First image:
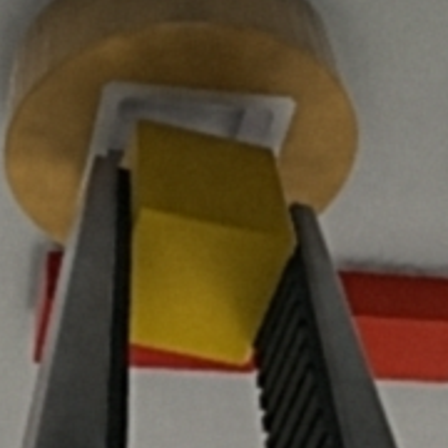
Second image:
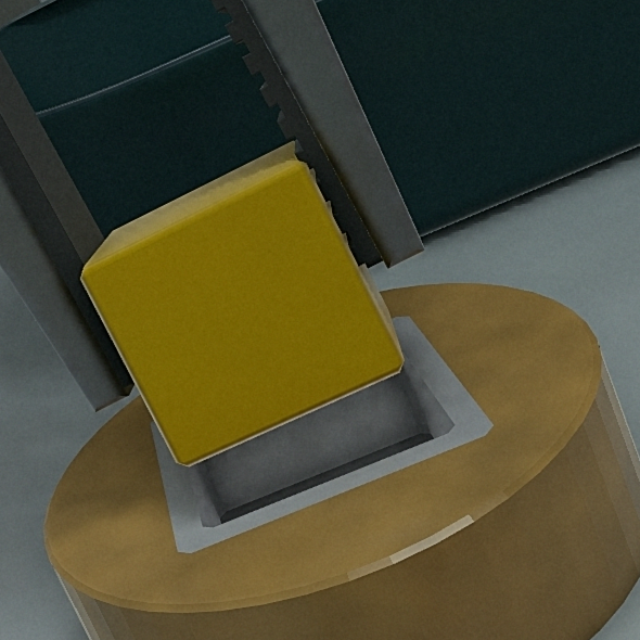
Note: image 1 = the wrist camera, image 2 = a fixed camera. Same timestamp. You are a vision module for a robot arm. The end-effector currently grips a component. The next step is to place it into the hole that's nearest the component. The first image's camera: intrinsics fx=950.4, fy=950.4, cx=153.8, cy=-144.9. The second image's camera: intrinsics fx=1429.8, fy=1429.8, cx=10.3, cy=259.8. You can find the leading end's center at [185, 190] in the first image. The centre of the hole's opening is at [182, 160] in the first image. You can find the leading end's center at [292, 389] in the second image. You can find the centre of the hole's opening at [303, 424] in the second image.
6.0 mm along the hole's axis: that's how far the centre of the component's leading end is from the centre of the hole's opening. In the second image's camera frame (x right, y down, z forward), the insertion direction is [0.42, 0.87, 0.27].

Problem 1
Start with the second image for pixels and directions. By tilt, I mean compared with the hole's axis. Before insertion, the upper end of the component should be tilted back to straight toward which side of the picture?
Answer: Right

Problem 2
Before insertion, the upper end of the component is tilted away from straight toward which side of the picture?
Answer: Left

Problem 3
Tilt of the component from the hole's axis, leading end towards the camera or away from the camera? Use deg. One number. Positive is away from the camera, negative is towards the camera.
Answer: -11

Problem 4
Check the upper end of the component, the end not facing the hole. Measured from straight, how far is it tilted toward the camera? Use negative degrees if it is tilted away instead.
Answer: -11°

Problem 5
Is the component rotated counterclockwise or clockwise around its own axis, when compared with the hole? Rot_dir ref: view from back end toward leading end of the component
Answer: Clockwise

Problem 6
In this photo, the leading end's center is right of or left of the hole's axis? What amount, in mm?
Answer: 0.4 mm right

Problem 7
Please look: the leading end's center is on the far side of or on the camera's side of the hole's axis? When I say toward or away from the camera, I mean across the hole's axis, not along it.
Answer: Camera's side

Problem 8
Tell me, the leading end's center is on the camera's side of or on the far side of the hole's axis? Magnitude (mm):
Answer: 2.1 mm to the camera's side
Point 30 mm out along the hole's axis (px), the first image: [196, 292]
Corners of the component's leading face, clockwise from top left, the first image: [136, 113], [276, 146], [230, 262], [96, 234]
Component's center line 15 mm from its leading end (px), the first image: [189, 243]
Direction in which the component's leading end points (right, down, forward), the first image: [-0.03, -0.33, 0.94]
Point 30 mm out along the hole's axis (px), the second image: [213, 218]
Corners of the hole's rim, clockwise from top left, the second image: [175, 420], [388, 331], [458, 429], [203, 531]
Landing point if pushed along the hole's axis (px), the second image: [309, 429]
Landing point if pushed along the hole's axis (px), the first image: [182, 167]

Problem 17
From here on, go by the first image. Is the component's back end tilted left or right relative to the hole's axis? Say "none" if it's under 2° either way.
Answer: none
